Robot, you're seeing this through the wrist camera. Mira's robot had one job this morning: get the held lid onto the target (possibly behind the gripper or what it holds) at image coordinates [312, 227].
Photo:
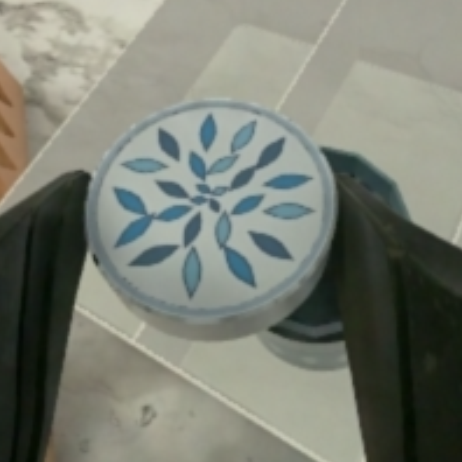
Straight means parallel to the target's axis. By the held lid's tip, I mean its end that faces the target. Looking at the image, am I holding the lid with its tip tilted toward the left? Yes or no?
Yes

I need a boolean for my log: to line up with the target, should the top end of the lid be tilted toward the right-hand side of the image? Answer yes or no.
no

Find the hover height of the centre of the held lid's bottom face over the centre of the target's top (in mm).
14 mm

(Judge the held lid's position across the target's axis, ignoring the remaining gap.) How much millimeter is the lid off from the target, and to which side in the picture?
27 mm to the left

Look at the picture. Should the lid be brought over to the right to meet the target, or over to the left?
right

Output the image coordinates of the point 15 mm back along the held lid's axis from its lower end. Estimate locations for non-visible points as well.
(209, 196)

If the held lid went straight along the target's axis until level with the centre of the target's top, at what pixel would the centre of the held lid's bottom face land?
(224, 242)

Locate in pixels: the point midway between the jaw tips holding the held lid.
(211, 163)

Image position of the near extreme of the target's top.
(344, 322)

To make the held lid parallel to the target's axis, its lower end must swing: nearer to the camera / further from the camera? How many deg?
Further, 1.7 degrees

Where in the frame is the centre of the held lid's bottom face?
(215, 223)

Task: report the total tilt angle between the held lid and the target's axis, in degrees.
6.5 degrees
